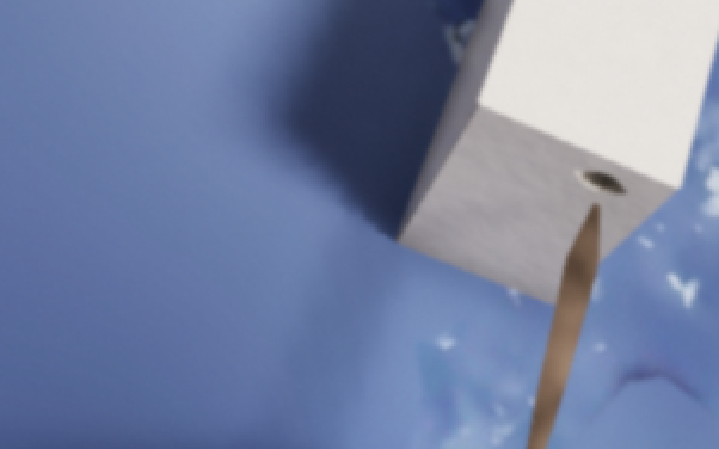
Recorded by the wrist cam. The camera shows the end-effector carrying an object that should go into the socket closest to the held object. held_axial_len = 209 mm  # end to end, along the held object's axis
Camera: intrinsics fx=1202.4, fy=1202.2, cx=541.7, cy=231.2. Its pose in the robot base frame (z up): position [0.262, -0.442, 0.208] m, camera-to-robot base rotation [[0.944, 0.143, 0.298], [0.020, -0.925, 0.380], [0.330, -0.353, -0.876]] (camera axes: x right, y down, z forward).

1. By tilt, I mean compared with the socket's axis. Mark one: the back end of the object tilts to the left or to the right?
right
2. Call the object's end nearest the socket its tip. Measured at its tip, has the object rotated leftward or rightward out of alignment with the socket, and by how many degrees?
Leftward, 2.0°
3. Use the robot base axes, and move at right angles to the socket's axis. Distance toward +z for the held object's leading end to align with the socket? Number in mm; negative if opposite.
3
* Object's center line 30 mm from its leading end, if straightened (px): [545, 382]
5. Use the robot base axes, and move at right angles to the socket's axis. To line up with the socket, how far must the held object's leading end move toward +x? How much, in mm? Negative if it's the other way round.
-1
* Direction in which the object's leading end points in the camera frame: [0.23, -0.86, 0.46]
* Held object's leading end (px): [596, 205]
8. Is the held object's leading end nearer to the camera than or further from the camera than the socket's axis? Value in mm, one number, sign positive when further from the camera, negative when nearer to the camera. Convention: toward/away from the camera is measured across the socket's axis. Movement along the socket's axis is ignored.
3
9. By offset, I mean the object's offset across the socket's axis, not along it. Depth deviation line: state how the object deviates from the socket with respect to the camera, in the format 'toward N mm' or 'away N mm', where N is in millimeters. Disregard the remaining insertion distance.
away 3 mm
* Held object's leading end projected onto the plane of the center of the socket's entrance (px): [600, 191]
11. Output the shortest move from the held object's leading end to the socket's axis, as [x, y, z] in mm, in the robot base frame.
[-1.0, 0.3, 2.6]
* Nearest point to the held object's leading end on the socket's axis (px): [596, 196]
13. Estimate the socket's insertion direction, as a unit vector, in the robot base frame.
[0.26, 0.97, 0.00]
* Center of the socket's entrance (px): [600, 182]
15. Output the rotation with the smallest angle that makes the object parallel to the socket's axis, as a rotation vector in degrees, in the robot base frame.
[1, 0, -2]
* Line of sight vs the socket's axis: 60.6 degrees
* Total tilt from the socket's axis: 2.2 degrees
